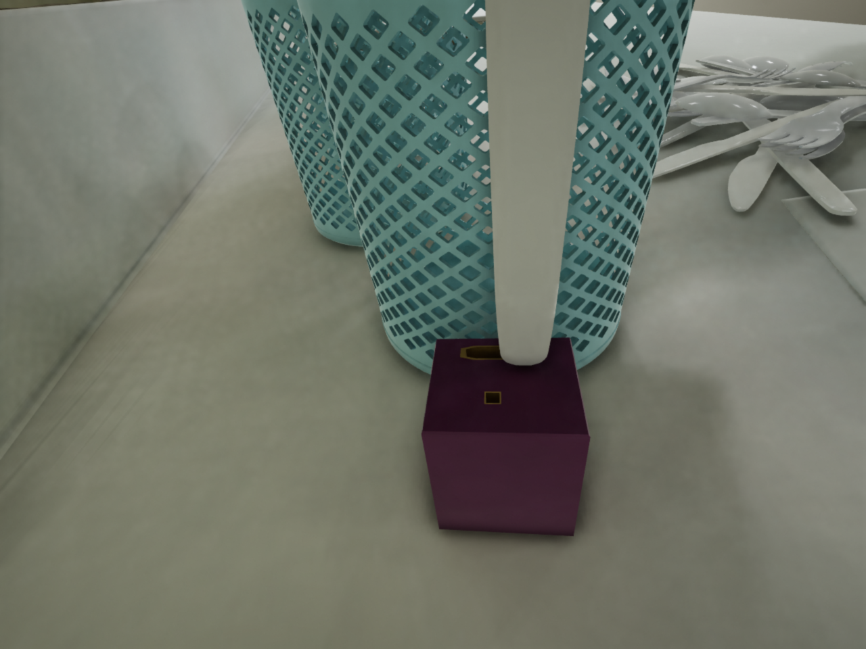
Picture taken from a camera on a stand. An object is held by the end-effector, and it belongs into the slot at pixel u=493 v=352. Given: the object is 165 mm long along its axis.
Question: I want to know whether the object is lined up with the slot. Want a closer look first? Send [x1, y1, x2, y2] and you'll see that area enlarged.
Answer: [430, 210, 680, 460]
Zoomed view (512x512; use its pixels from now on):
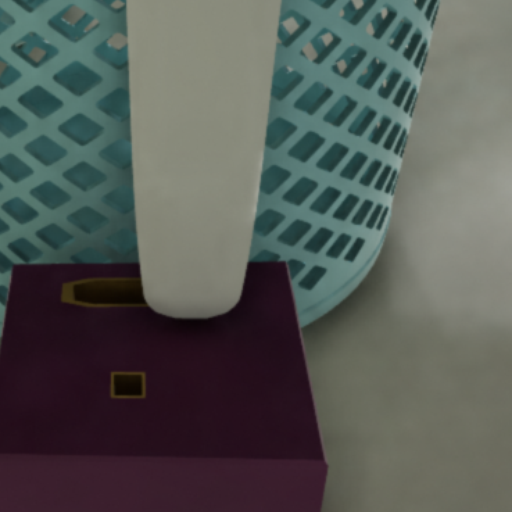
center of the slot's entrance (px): (128, 292)
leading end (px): (191, 312)
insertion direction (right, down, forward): [0.10, 0.78, 0.61]
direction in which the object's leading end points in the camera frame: [0.10, 0.79, 0.60]
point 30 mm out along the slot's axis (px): (120, 25)
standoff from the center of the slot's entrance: 1 mm
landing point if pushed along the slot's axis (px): (191, 316)

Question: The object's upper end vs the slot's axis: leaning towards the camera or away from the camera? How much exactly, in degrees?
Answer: 1° away

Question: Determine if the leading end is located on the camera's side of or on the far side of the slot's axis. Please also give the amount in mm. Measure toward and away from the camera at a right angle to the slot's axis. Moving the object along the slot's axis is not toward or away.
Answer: 4 mm to the camera's side

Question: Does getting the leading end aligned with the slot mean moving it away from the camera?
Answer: yes
